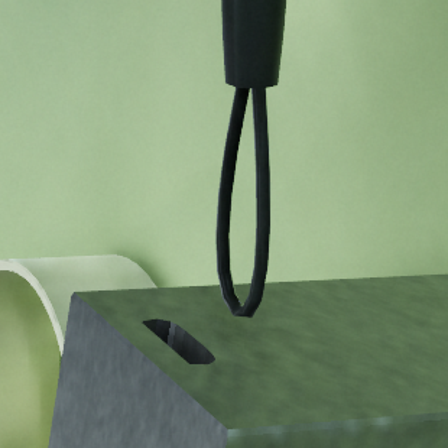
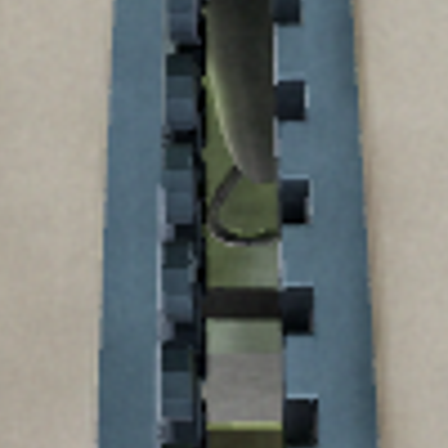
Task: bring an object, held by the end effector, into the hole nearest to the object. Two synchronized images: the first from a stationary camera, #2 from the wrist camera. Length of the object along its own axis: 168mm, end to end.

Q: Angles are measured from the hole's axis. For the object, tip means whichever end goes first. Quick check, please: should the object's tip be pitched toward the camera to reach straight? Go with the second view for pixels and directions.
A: Yes
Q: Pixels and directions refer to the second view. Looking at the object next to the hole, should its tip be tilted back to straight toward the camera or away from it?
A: Its tip should be tilted back toward the camera.
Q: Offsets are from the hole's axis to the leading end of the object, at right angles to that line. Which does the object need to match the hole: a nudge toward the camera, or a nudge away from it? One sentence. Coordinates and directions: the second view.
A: It needs a nudge toward the camera.
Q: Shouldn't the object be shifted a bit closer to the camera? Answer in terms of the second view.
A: Yes
